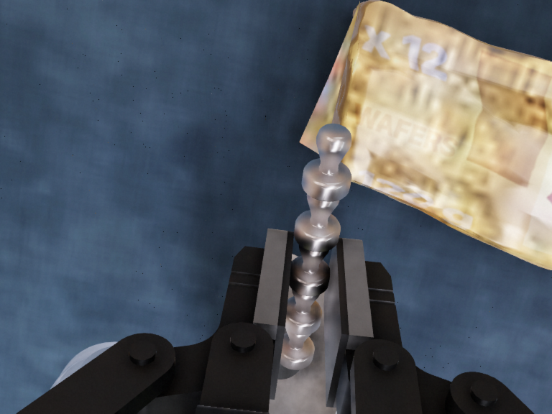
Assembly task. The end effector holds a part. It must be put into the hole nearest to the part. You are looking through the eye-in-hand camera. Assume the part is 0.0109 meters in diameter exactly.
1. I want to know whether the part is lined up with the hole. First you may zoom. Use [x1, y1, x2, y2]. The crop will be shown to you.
[180, 224, 370, 414]
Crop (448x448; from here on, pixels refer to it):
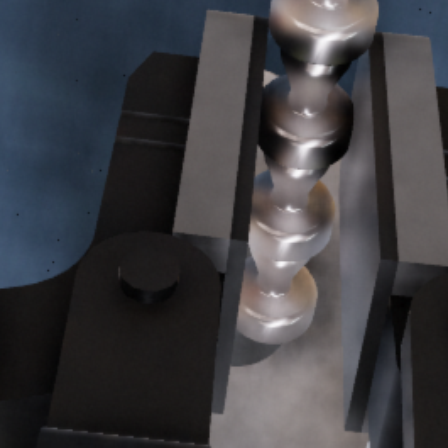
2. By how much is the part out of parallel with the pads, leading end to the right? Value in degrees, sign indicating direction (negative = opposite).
0
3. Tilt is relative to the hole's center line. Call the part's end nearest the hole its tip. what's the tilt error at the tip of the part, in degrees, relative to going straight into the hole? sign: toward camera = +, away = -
+8°
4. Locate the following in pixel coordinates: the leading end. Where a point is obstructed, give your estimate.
x=269, y=309
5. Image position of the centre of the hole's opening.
x=233, y=313
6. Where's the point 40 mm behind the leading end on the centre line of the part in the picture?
x=311, y=80
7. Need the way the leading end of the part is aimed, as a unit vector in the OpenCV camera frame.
[-0.09, 0.75, 0.65]
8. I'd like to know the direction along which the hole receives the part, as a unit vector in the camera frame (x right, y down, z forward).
[-0.08, 0.66, 0.75]
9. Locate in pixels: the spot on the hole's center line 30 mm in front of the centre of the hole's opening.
x=256, y=179
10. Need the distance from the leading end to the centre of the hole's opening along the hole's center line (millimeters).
1.6 mm
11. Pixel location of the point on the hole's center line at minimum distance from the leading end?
x=234, y=306
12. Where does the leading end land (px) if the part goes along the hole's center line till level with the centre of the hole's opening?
x=267, y=315
